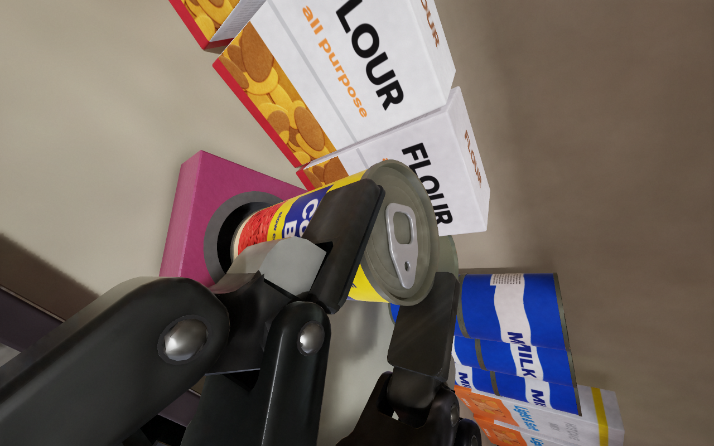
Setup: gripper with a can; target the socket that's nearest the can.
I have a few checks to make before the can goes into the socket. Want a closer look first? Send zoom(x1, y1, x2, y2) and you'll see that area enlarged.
zoom(180, 110, 480, 410)
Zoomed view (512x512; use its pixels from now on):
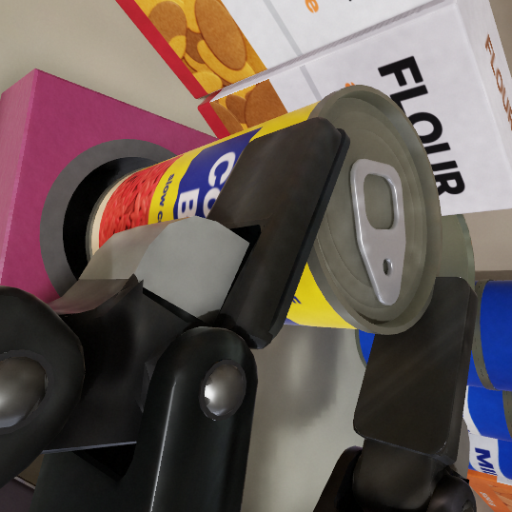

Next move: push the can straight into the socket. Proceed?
No. Swing the can's rear end 4° away from the viewer, pivoting on its leading end. Move the can 4 mm toward the top of the picture and 5 mm toward the viewer. Then slide it straight in.

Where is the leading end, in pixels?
(162, 240)

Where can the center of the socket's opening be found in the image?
(143, 232)

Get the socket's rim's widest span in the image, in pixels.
155 px

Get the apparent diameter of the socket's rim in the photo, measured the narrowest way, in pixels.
140 px

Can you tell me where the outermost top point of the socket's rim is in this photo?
(135, 156)

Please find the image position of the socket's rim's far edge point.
(203, 225)

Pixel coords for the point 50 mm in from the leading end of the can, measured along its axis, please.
(256, 225)

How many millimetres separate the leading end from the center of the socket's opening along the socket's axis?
4 mm

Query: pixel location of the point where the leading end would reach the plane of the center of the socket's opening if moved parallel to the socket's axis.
(157, 241)

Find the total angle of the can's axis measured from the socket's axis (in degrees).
4°
